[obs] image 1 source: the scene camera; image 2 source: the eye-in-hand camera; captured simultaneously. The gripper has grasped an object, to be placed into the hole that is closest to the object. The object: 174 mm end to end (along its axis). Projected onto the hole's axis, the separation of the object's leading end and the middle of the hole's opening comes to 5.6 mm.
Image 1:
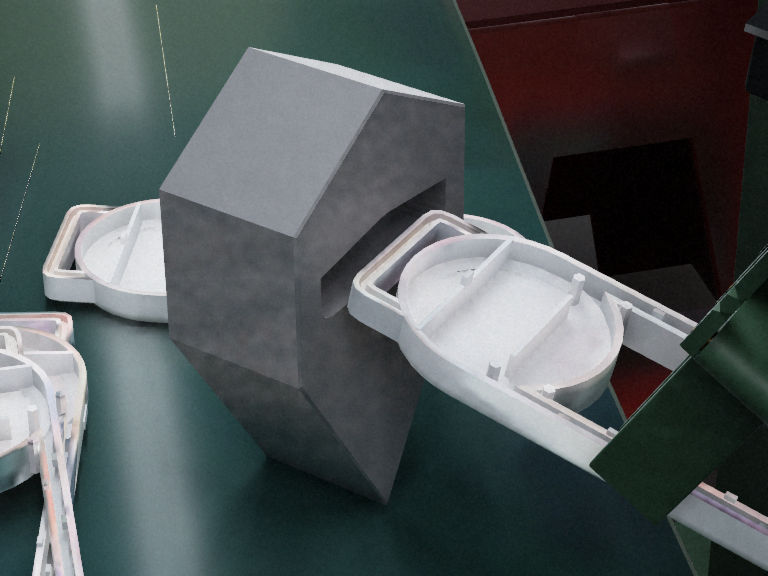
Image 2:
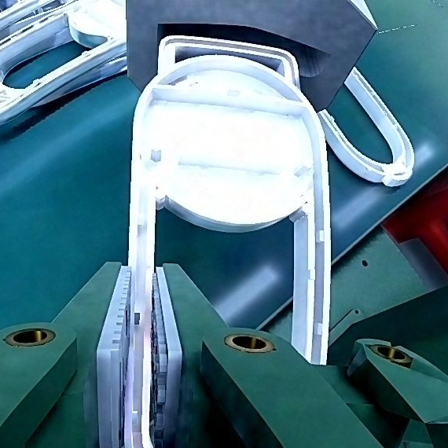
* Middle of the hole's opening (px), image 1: x=385, y=243
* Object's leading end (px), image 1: x=387, y=257
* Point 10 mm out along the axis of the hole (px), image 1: x=414, y=253
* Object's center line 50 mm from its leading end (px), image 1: x=538, y=338
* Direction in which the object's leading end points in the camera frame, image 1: [-0.84, -0.45, 0.31]
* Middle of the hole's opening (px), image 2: x=244, y=45
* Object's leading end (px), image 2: x=226, y=48
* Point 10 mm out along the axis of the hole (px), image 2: x=246, y=60
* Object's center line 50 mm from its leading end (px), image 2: x=231, y=164
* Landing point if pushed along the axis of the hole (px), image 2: x=226, y=40
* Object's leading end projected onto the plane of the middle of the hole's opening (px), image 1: x=371, y=251
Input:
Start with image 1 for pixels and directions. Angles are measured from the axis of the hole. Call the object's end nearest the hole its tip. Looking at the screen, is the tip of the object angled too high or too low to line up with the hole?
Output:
Too high
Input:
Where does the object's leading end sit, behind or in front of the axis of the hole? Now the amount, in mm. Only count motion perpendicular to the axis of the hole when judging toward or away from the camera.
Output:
In front, 6.4 mm
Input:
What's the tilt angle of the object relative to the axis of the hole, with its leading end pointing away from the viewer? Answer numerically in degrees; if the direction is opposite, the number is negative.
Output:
-9
